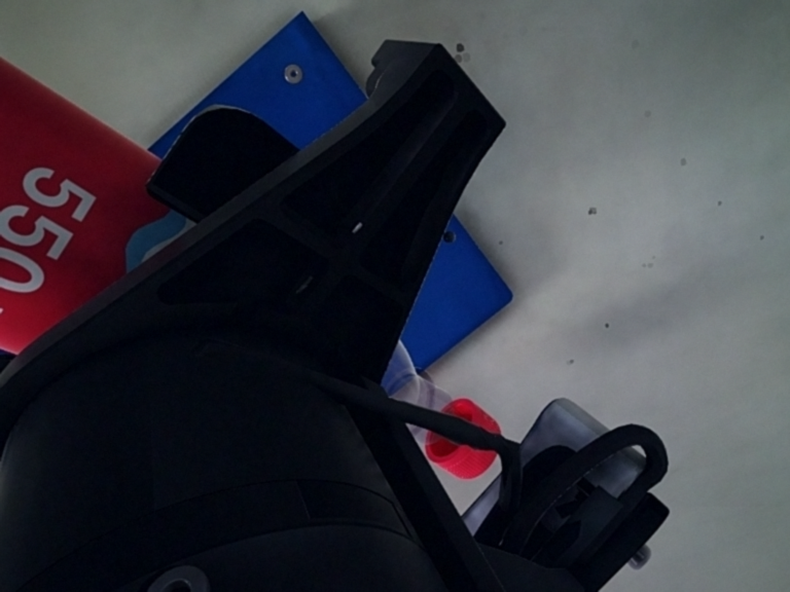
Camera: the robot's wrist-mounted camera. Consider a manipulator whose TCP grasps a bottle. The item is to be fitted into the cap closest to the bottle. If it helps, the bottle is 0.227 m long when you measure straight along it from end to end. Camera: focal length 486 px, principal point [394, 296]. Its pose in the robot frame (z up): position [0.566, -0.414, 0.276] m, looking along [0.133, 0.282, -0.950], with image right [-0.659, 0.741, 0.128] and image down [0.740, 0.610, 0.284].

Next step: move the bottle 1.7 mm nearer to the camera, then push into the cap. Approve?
No. Swing the bottle's rear end 7° toward the top of the picture and 14° further from the camera, pivoting on its leading end. Then make that move, and guide it straight in.
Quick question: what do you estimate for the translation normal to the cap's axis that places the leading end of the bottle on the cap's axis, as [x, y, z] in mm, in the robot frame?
[-0.5, 0.1, 1.6]
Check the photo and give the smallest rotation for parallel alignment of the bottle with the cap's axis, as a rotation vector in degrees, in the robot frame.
[15, 0, -2]
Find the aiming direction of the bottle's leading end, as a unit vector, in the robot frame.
[-0.04, 0.95, -0.32]
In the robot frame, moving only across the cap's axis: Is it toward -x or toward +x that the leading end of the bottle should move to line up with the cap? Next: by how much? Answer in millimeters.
-x, 0.5 mm
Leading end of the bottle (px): [431, 416]
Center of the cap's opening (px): [450, 429]
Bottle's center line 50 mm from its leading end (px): [346, 374]
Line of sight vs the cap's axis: 56°
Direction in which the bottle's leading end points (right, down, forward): [0.69, 0.46, 0.56]
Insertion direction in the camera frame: [0.73, 0.59, 0.33]
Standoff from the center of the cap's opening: 10.7 mm
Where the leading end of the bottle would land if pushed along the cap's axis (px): [448, 428]
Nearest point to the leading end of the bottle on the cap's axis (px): [433, 417]
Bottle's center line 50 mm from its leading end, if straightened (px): [343, 353]
